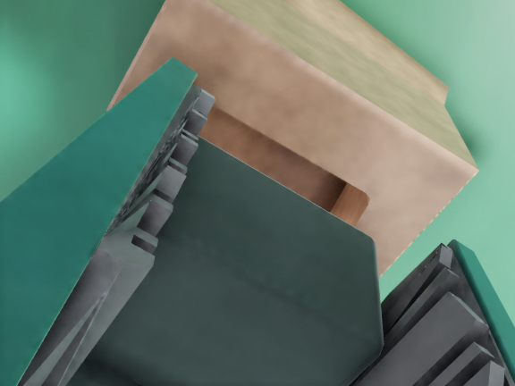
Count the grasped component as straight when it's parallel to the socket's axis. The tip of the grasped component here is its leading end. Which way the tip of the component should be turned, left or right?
It should be turned to the left.
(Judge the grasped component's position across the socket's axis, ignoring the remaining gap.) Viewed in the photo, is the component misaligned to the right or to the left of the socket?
Left
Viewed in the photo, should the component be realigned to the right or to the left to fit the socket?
Right
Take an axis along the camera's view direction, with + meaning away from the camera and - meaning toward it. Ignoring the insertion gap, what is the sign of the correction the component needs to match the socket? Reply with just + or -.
+
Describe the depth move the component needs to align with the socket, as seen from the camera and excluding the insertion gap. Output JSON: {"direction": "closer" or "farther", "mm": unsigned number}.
{"direction": "farther", "mm": 3.7}
